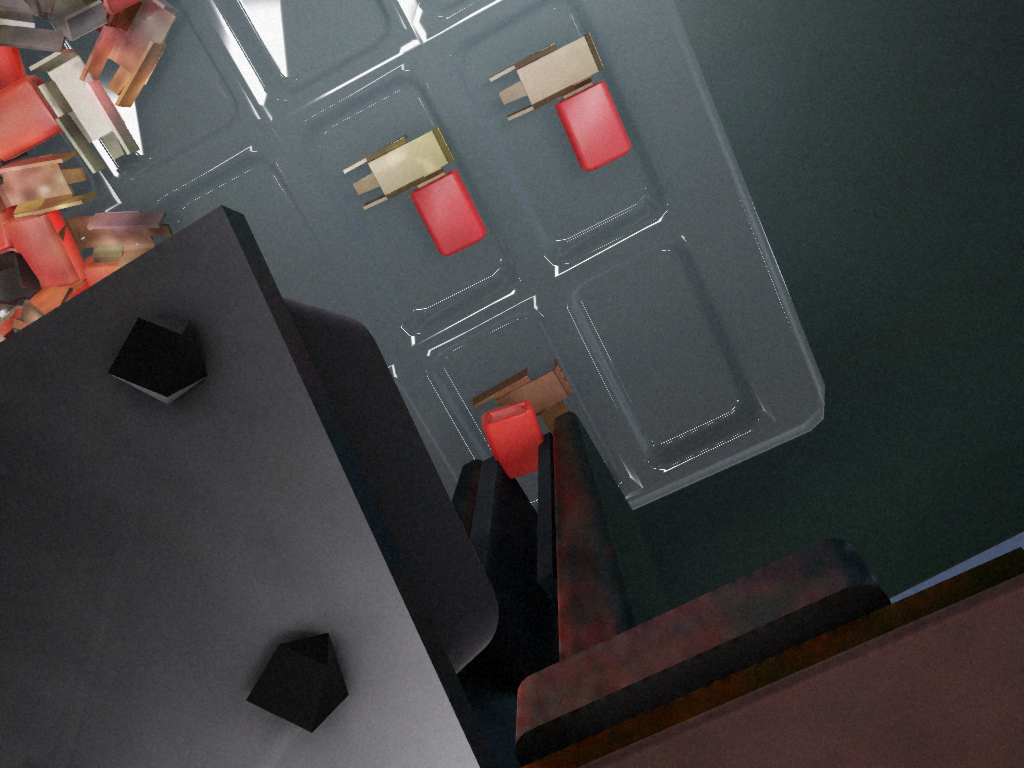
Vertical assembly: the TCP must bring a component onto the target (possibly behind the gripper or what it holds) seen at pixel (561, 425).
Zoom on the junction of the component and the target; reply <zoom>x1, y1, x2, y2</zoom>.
<zoom>410, 320, 620, 530</zoom>
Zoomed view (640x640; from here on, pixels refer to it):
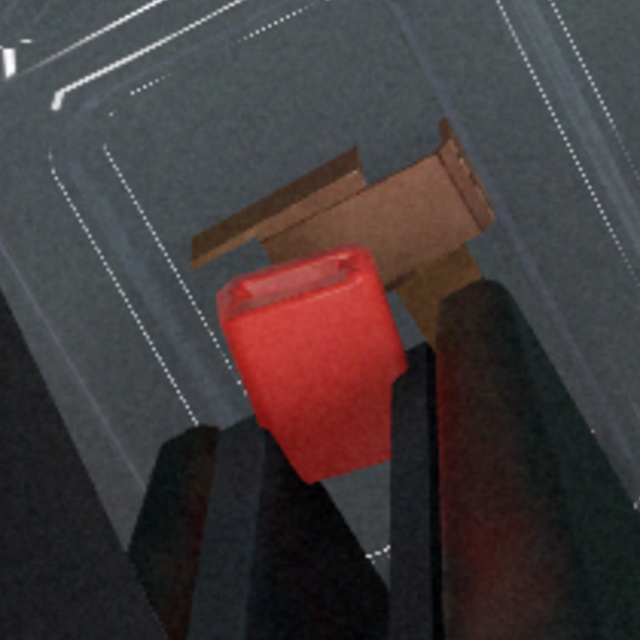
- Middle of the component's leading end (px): x=321, y=343
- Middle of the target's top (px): x=460, y=322
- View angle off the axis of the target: 24°
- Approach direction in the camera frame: [-0.03, -0.36, 0.93]
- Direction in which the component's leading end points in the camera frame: [-0.09, -0.51, 0.85]

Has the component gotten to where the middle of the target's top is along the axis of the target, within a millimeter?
No
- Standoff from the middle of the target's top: 10.2 mm
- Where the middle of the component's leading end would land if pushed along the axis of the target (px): x=314, y=266

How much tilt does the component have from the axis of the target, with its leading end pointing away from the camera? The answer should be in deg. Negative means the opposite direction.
-10

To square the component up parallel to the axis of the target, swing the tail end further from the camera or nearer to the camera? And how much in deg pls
10° nearer

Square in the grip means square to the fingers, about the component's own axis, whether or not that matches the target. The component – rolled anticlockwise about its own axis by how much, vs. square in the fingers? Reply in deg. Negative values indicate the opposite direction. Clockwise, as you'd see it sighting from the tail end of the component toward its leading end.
-13

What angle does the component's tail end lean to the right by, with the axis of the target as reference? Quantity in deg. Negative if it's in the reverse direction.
2

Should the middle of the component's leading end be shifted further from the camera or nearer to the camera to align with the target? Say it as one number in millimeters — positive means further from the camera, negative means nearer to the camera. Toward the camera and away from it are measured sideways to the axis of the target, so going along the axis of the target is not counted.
4.6

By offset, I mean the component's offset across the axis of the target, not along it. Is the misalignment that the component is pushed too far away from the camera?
No
